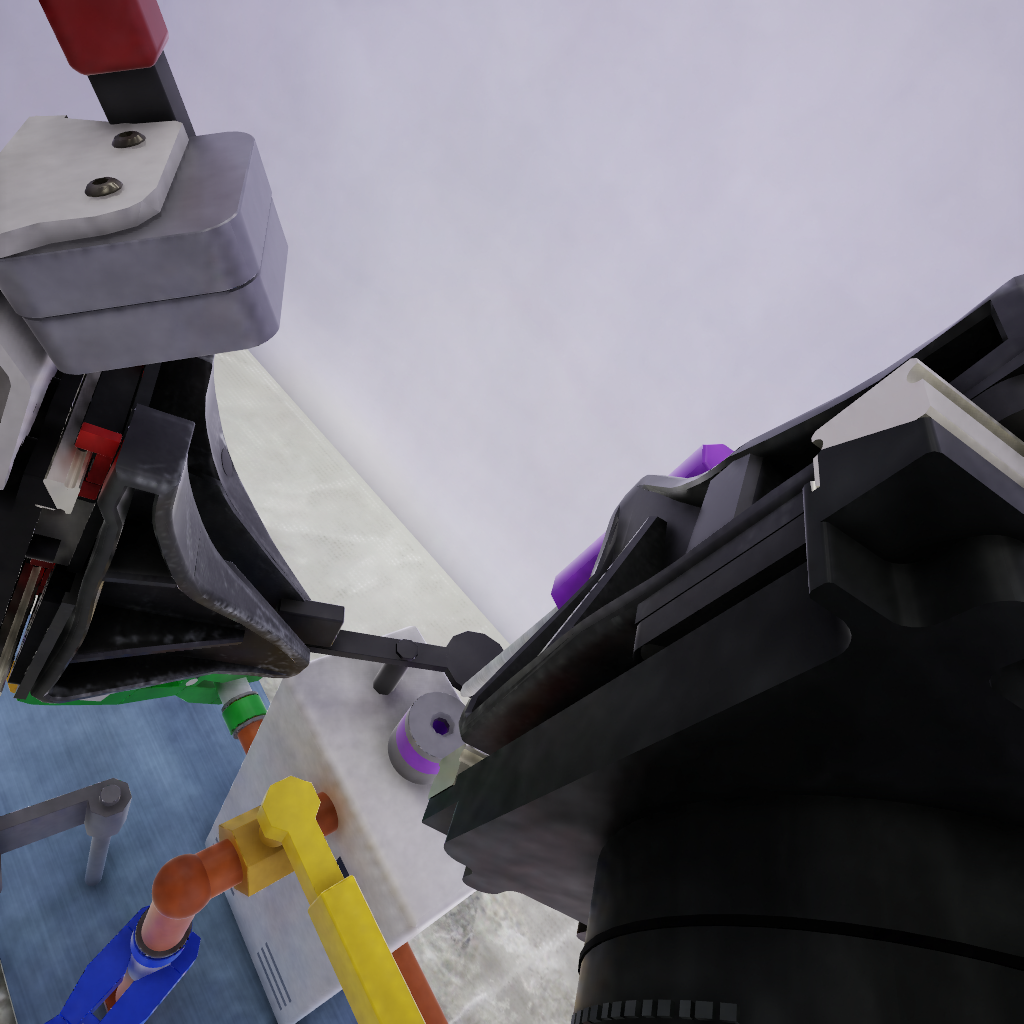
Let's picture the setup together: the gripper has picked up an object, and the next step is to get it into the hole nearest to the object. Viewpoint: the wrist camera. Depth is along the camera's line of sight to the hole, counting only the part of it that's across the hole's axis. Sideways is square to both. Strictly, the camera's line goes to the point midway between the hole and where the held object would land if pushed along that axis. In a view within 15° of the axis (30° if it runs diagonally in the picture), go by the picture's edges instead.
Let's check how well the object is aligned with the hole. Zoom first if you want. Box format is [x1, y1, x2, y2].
[400, 640, 540, 780]
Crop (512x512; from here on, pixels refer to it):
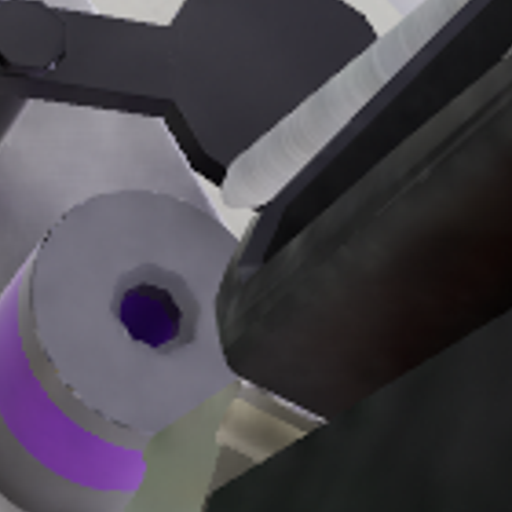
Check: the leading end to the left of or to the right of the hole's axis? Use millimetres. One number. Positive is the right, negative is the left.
-1
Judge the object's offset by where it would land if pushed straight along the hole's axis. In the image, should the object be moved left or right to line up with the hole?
Right
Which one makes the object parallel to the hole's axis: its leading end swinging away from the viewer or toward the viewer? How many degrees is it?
2 degrees toward
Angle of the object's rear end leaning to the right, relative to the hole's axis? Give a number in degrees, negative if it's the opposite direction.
7
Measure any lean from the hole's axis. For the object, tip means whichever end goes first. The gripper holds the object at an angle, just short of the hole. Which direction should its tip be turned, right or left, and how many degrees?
Right, 7 degrees
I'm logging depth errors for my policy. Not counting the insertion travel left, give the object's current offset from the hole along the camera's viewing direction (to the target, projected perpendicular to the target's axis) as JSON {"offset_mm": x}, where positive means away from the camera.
{"offset_mm": -6}
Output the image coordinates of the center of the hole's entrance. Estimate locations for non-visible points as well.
(155, 308)
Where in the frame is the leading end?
(231, 197)
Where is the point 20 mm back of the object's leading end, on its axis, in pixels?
(332, 114)
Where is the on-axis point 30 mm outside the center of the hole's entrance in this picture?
(269, 171)
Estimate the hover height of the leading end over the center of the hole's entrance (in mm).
31
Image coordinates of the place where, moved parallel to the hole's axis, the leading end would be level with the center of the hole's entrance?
(114, 339)
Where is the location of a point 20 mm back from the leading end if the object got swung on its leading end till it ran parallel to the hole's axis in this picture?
(317, 93)
